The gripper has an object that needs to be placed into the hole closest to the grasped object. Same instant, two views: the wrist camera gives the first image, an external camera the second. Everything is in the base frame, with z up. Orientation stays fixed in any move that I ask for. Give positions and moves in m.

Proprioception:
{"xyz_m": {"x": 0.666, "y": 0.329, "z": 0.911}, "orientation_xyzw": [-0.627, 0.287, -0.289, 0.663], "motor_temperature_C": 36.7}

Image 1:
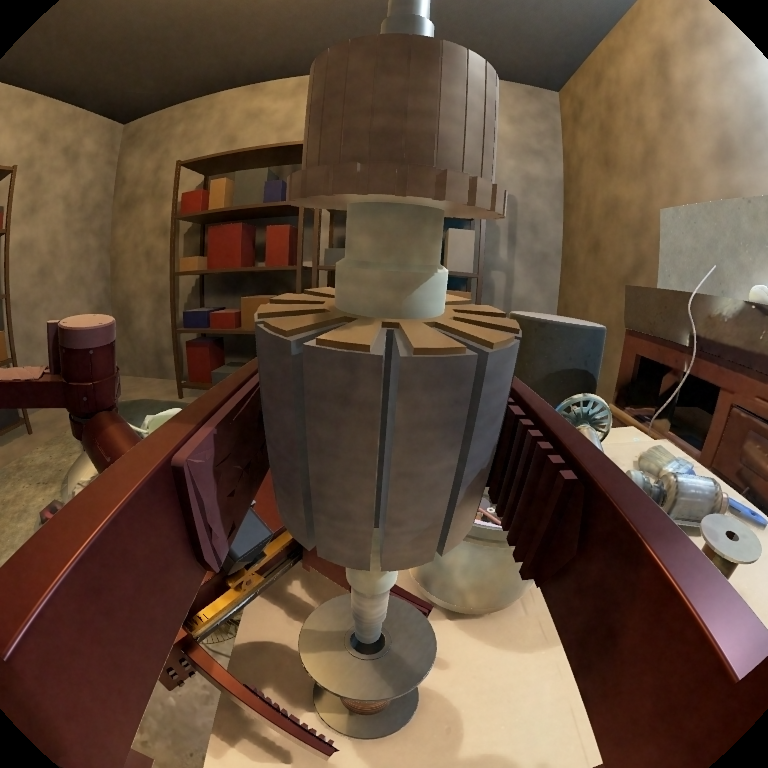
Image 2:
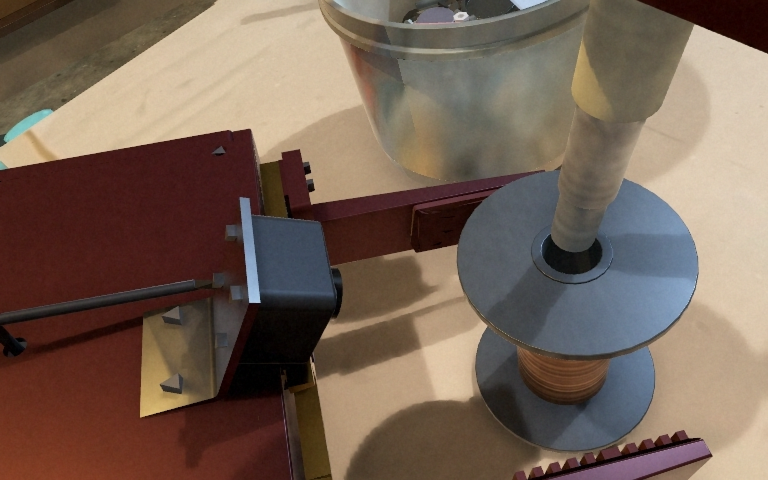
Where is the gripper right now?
{"x": 0.666, "y": 0.329, "z": 0.911}
